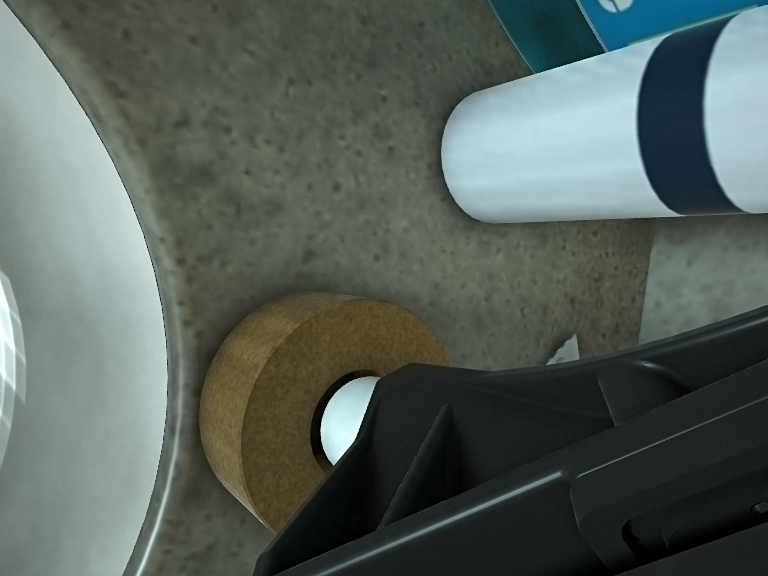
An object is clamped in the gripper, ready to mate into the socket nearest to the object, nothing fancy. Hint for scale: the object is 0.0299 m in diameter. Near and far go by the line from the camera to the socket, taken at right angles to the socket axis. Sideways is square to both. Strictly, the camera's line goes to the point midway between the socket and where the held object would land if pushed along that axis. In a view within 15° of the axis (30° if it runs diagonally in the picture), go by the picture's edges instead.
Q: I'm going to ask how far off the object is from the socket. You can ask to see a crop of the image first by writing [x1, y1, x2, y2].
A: [220, 320, 410, 510]
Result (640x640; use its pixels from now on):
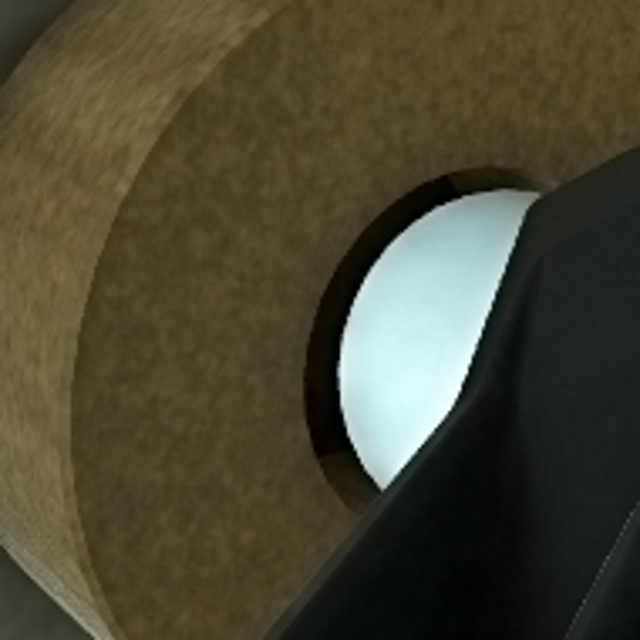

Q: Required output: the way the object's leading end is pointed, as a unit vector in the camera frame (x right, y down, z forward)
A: [-0.51, -0.02, 0.86]

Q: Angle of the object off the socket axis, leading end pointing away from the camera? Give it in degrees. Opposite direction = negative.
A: 4

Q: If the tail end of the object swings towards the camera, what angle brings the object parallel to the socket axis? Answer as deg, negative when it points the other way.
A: -4

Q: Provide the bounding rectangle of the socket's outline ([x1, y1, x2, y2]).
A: [303, 167, 629, 547]

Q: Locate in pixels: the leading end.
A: [481, 352]

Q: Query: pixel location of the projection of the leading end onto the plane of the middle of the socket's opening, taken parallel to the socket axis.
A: [472, 348]

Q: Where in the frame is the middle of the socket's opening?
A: [474, 356]

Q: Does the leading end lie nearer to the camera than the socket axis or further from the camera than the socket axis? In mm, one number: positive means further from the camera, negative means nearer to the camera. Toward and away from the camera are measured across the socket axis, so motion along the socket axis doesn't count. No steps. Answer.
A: -0.6

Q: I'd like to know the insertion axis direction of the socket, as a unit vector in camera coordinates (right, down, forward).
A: [-0.56, -0.06, 0.83]

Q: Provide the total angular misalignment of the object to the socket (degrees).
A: 4 degrees
